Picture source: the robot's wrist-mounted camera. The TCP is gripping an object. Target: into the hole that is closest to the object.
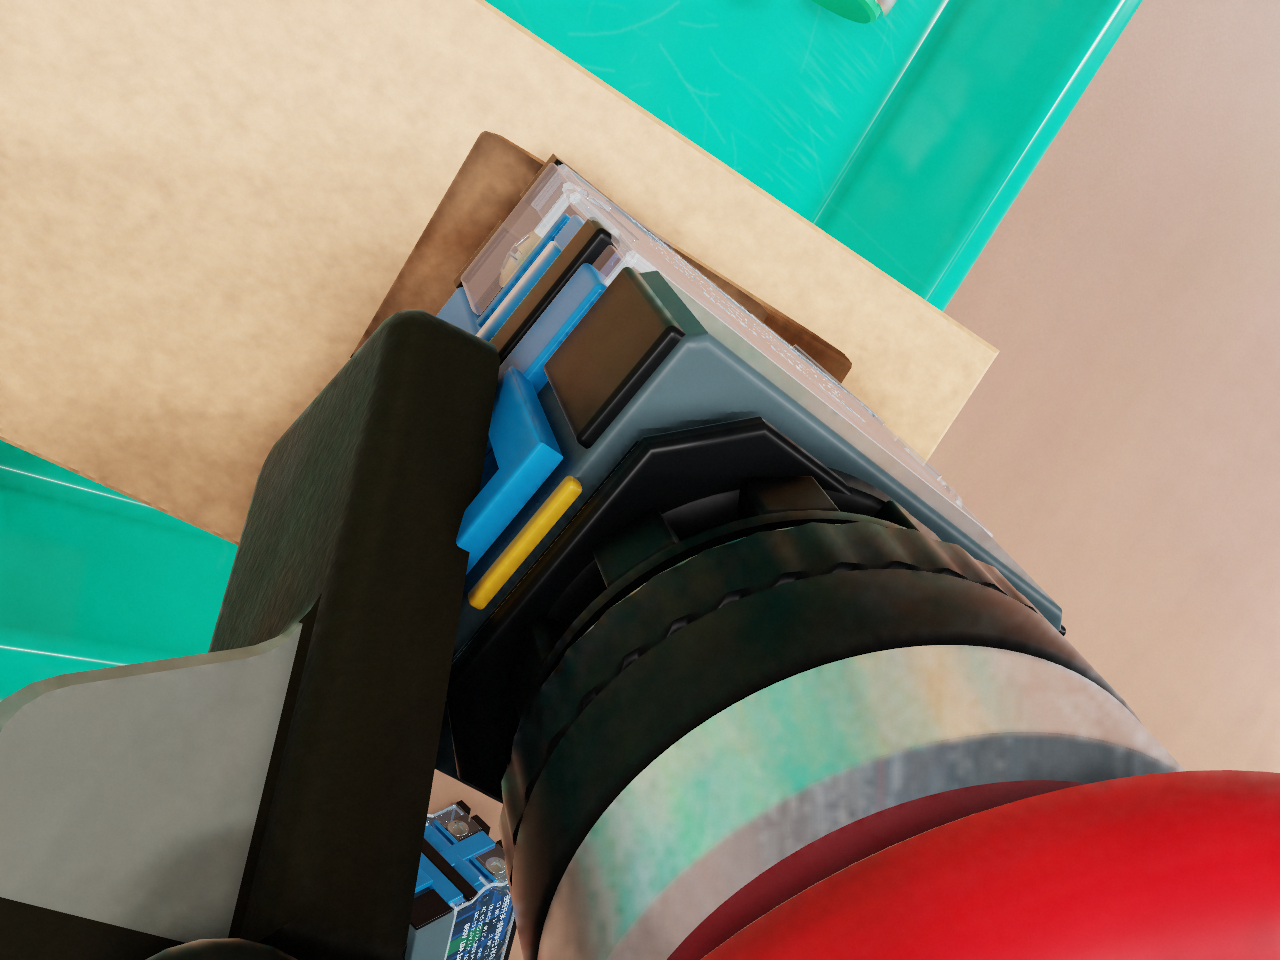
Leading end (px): [605, 424]
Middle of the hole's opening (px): [589, 405]
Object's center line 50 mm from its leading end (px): [815, 828]
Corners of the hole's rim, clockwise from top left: [485, 124], [856, 360], [675, 640], [293, 455]
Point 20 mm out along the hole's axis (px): [659, 484]
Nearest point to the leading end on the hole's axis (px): [608, 426]
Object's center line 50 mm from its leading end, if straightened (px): [881, 737]
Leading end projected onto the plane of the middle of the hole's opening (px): [586, 403]
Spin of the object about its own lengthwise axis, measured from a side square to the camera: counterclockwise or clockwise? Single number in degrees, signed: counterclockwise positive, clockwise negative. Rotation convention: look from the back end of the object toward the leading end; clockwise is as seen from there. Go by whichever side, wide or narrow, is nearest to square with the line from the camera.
25
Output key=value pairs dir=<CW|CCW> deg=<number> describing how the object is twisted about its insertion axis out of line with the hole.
dir=CW deg=6
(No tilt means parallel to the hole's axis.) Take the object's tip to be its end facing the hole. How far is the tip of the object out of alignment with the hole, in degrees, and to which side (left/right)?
3 degrees, right
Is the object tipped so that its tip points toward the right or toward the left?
Its tip points toward the right.
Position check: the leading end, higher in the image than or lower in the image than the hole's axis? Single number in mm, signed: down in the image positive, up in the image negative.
0
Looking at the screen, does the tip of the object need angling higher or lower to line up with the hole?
Lower
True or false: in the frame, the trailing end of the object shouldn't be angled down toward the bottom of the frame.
True
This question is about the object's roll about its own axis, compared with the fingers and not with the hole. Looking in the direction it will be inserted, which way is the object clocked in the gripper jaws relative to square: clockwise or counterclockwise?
Clockwise
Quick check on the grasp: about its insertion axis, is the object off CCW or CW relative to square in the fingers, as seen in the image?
CW
